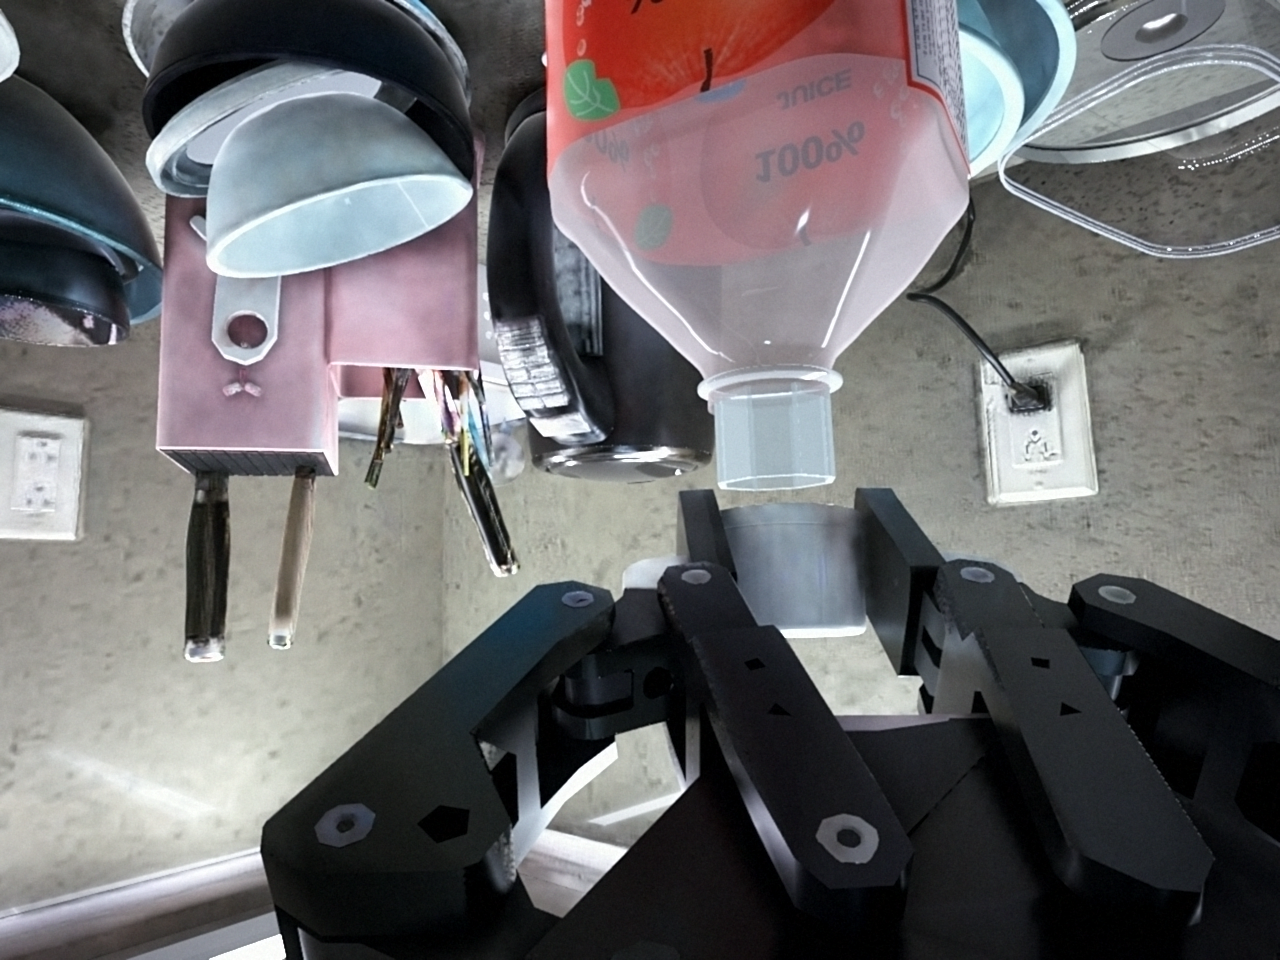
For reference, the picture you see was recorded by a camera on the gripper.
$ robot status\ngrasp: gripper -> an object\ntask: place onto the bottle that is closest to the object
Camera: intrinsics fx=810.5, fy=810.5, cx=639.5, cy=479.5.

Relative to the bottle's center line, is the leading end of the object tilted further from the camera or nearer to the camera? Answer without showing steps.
further
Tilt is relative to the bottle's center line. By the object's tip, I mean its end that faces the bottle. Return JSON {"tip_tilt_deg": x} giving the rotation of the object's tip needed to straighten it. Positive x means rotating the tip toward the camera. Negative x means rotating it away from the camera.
{"tip_tilt_deg": 5.7}
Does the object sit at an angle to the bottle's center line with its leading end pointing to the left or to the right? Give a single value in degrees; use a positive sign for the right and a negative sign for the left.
+0.3
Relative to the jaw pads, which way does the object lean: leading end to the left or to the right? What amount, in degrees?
0.7° right
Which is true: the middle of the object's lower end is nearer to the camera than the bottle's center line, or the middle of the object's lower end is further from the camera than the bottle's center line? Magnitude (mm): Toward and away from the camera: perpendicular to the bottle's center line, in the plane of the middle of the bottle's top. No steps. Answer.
12.7 mm nearer
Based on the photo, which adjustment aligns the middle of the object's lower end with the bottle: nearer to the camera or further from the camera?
further
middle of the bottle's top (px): [775, 483]
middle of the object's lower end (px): [780, 517]
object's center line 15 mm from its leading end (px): [783, 590]
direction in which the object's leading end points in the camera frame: [0.00, -0.97, 0.23]
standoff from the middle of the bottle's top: 8.8 mm
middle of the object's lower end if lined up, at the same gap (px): [777, 522]
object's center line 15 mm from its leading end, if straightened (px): [784, 590]
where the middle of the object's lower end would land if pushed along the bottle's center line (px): [778, 475]
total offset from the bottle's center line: 12.7 mm
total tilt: 5.8°
